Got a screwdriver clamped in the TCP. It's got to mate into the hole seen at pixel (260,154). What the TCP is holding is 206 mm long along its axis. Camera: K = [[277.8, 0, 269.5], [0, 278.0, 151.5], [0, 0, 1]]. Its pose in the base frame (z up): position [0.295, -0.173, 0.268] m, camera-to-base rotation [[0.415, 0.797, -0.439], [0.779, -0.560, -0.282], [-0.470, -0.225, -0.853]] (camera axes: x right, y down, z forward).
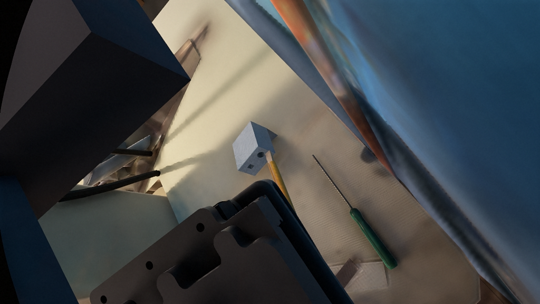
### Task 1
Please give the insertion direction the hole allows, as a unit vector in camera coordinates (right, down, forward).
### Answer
[-0.23, -0.67, 0.70]
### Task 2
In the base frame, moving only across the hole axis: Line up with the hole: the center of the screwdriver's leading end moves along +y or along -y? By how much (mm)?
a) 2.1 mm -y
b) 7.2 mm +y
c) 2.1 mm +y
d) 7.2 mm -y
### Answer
d
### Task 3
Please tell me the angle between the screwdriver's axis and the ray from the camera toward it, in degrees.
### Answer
45.3
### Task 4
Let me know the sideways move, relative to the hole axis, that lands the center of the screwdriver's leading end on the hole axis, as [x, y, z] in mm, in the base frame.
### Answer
[-0.1, -7.2, 0.3]
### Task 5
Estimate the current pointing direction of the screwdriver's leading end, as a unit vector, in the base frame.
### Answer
[-0.95, -0.06, -0.32]
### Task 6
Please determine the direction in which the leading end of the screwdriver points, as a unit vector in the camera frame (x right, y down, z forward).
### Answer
[-0.29, -0.65, 0.70]
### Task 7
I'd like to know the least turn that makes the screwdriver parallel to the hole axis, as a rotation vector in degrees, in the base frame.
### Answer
[1, -1, -3]
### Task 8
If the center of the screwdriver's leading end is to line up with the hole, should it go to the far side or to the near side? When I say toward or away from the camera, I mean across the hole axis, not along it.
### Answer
far side
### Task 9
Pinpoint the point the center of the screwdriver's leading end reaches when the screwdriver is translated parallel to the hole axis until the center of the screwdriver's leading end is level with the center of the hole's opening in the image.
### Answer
(267, 150)
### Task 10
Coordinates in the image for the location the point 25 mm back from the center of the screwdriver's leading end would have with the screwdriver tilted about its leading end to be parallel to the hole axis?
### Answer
(274, 171)
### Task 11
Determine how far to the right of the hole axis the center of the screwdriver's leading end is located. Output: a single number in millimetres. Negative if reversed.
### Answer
6.6
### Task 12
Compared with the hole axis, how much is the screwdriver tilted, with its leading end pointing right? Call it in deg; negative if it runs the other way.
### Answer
-3.6
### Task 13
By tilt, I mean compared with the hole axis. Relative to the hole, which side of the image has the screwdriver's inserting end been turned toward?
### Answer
Left
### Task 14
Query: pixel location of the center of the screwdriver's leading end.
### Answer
(267, 152)
